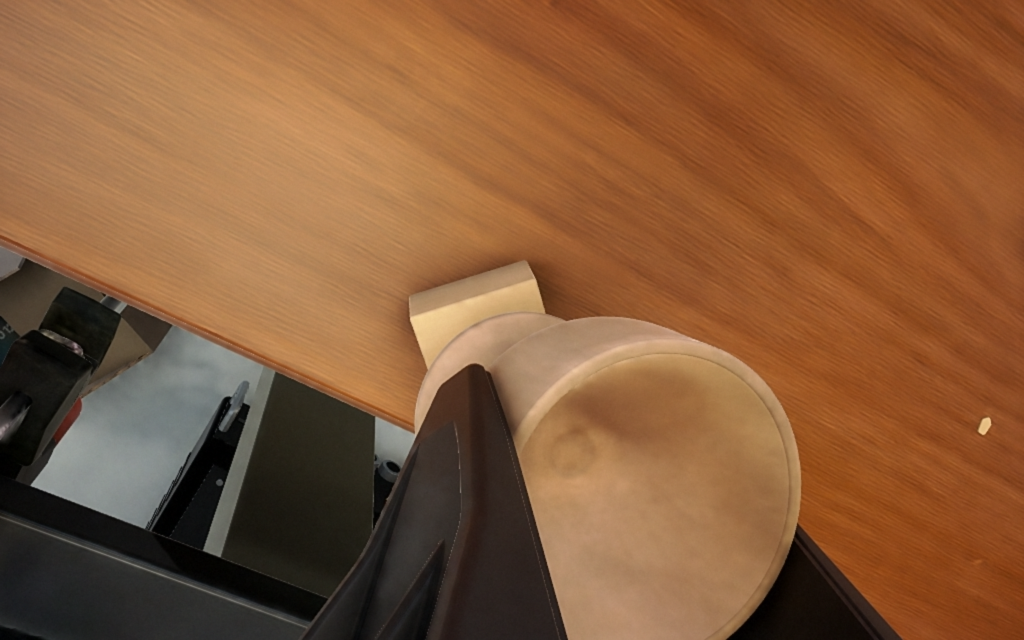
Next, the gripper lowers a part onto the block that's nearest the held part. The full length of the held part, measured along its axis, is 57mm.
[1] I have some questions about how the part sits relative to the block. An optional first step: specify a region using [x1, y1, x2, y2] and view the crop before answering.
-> [220, 60, 800, 640]
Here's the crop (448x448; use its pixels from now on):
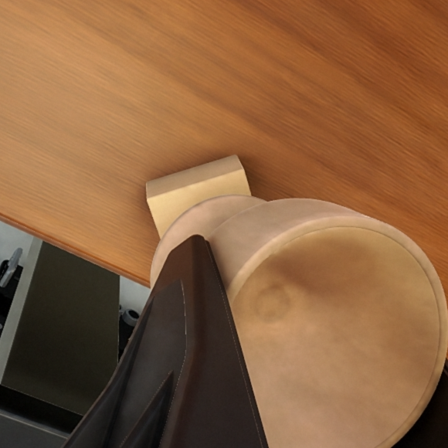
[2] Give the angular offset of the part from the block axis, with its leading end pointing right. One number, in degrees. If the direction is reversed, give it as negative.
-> -13.9
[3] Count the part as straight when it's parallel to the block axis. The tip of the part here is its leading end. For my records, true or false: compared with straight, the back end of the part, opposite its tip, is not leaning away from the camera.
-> True
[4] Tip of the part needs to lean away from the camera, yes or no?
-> No
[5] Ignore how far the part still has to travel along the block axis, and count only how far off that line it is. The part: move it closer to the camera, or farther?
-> Closer
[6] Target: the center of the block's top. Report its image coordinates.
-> (209, 227)
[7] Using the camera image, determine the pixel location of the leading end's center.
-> (228, 273)
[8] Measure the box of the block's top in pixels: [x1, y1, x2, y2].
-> [145, 168, 269, 284]
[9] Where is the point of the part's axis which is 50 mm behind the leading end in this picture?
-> (317, 337)
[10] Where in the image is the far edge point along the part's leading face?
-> (252, 344)
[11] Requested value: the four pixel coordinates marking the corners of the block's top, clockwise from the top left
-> (145, 198), (244, 168), (269, 255), (175, 284)
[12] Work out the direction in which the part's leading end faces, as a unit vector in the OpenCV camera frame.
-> [-0.32, -0.12, 0.94]
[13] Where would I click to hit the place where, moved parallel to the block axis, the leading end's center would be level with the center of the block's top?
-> (216, 233)
